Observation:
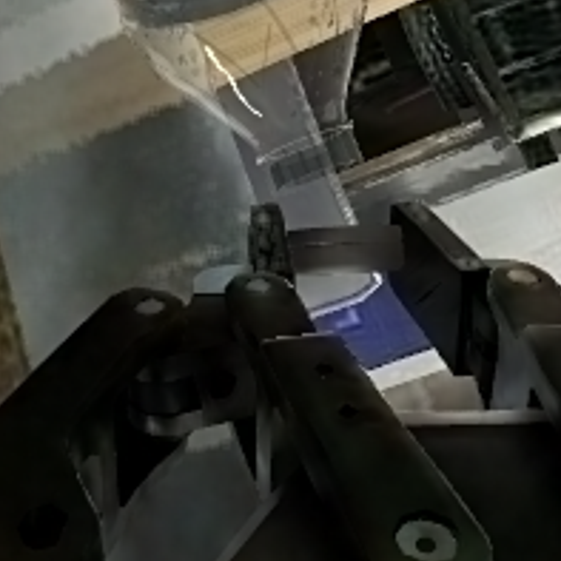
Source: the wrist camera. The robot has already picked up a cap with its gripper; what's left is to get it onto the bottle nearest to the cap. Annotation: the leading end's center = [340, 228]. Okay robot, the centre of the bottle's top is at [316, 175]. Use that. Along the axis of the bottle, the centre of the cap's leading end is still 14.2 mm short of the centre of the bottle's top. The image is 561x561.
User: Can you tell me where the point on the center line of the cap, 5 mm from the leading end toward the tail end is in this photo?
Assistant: [342, 251]
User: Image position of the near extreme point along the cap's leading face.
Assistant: [339, 226]
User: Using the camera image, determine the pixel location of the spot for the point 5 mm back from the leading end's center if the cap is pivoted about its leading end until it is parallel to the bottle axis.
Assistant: [349, 250]
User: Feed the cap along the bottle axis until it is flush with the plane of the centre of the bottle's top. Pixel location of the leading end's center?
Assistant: [316, 169]
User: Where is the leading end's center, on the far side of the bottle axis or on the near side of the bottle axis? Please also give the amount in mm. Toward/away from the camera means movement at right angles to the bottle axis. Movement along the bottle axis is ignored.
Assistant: Can't tell exactly from this view: probably between 29.0 mm to the near side and 0.0 mm. I'd look again from closer, or from another side.
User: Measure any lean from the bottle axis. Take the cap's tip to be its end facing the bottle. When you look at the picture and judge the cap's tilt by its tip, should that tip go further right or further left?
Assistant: The tip should go further left.
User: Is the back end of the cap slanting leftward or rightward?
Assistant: It slants leftward.
